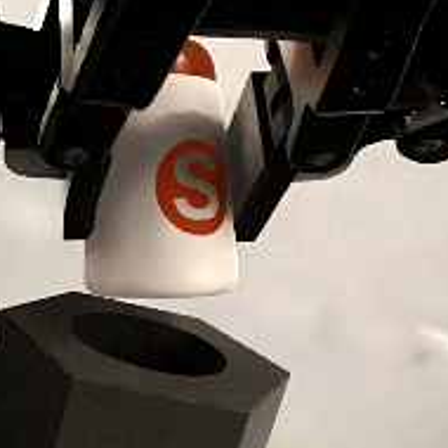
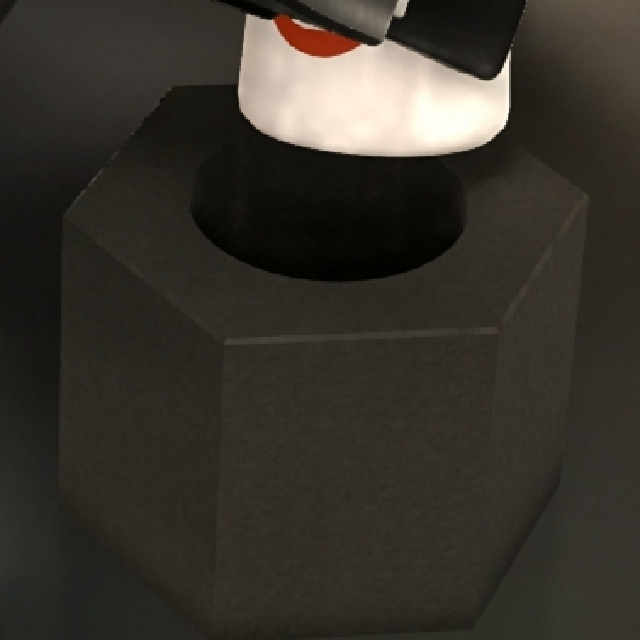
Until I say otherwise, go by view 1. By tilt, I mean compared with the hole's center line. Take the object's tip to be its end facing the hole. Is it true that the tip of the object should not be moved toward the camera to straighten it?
Yes

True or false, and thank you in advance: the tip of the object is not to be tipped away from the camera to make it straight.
False

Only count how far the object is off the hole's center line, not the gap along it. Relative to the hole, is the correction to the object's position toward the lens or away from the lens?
Toward the lens

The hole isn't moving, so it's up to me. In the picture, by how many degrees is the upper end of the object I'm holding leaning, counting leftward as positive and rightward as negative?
16°
